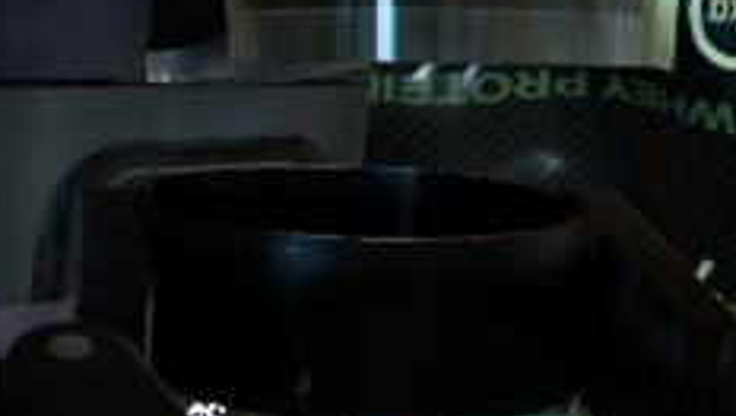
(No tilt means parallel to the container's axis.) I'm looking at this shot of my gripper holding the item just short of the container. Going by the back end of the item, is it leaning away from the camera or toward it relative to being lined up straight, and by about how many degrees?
Away from the camera, 3.5°
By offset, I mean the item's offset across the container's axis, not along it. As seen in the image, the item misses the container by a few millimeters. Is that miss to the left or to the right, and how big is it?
To the left, 9 mm
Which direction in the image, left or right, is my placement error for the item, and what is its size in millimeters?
Left, 9 mm
